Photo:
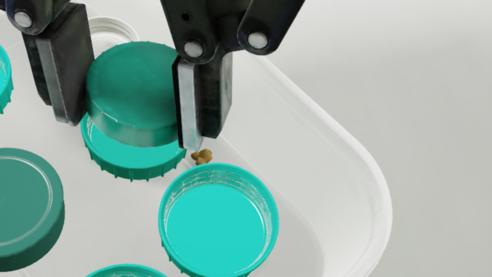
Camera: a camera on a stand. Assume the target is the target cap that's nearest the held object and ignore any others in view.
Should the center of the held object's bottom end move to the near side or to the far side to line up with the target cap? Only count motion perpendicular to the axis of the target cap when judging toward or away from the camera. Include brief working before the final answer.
Bottom at [144, 100], target cap at [139, 119]
Gap along the axis ≈ 3.4 mm
Pushed straight on, it lands at [144, 106]
Its miss has a component of 13.8 px to the far side
Scale that way ≈ 2.28 px/mm
Offset = 13.8 / 2.28 = 6.1 mm
So: Near side

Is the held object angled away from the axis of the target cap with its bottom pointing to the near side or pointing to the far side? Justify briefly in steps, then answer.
If it were straight, the held object would be seen about 35° from end-on
It's seen about 40° from end-on
Its top leans 40 - 35 = 5° to the far side, so its bottom points to the near side
So: Near side

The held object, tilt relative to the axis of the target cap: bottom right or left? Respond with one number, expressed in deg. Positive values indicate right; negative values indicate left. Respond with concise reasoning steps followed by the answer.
Bottom at [144, 100]
10 mm back along its center line: [146, 82]
If it were straight, that would be at [145, 84]
The difference has a component of 0.7 px right
At about 2.91 px/mm, that's 0.7 / 2.91 = 0.2 mm
Its top leans asin(0.2 / 10) = 1° that way, so its bottom points left
So: -1

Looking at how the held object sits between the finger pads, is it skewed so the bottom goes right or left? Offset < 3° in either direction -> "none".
Left
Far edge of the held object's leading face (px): [145, 58]
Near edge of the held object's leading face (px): [143, 148]
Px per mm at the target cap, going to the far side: 2.3
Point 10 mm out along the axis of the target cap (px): [139, 104]
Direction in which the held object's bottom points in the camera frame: [-0.19, 0.59, 0.79]
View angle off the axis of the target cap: 33°
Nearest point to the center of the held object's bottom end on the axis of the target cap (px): [139, 114]
